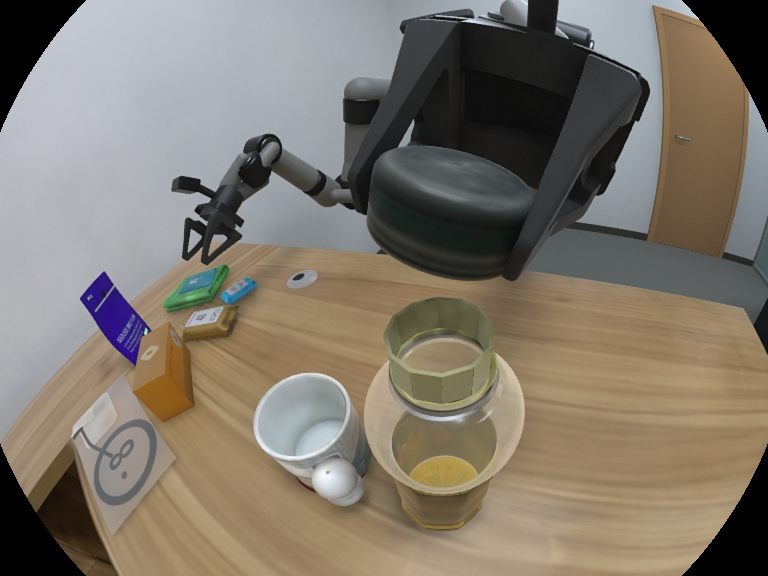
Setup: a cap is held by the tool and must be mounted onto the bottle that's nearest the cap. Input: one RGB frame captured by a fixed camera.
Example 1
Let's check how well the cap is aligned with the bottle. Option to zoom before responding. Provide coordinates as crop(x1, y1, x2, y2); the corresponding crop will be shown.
crop(330, 100, 670, 440)
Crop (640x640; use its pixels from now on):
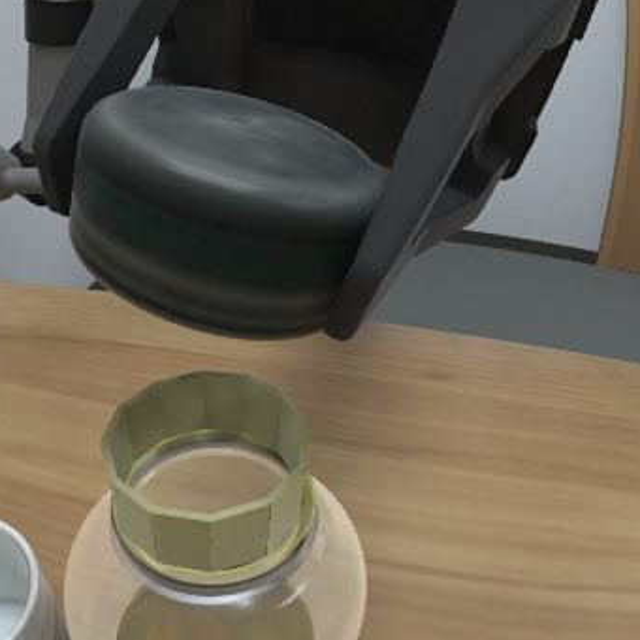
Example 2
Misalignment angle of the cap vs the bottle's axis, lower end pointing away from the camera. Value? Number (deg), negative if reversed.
7
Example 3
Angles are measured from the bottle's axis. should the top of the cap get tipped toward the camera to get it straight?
no
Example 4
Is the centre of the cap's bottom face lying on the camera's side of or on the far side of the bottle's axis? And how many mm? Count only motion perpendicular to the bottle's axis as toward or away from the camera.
5.7 mm to the far side
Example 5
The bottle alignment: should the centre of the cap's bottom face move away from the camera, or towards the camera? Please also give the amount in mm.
5.7 mm towards
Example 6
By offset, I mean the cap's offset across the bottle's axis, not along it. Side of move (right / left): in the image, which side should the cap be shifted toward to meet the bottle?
Left
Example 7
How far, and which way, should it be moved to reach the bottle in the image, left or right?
3.4 mm left
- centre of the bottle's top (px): (206, 435)
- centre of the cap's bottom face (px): (215, 244)
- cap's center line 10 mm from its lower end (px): (231, 182)
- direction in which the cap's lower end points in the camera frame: [-0.11, 0.72, 0.68]
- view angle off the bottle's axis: 46 degrees
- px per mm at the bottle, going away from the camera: 4.2
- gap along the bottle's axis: 31.6 mm
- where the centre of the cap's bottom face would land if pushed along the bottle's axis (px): (224, 411)
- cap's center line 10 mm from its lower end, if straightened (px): (209, 178)
